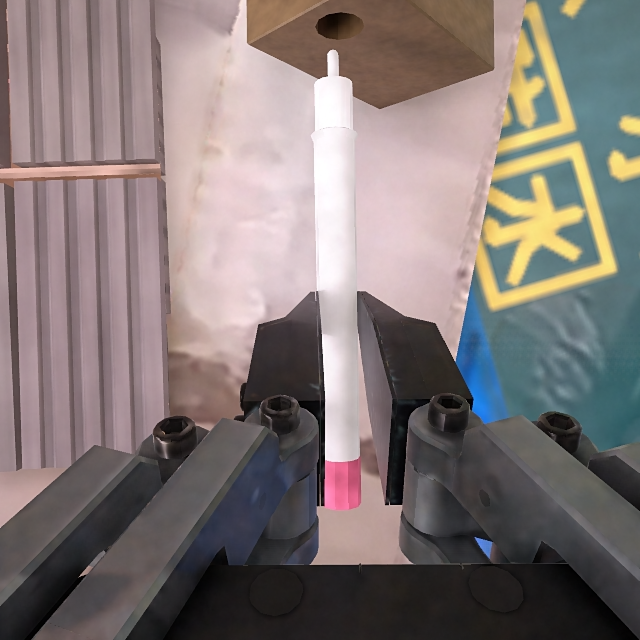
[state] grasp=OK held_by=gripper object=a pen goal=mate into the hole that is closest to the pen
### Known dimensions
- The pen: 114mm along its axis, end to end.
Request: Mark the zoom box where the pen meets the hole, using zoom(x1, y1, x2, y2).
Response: zoom(210, 0, 460, 250)
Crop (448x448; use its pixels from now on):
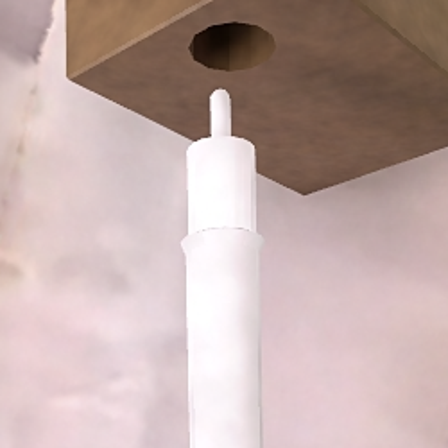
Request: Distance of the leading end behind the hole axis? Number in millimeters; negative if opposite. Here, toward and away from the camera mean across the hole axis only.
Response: -3.2
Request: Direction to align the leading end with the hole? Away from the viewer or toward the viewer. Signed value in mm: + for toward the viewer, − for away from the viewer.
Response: -3.2
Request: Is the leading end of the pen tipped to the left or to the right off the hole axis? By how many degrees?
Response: 0°
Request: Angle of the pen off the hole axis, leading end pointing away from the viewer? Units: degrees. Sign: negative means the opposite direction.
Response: -2
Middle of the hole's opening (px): (232, 47)
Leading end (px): (220, 90)
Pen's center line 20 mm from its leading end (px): (222, 234)
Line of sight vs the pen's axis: 64°
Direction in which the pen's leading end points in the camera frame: [-0.02, -1.00, -0.02]
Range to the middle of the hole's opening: 15.6 cm
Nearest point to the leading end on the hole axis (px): (232, 101)
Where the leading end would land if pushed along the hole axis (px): (219, 35)
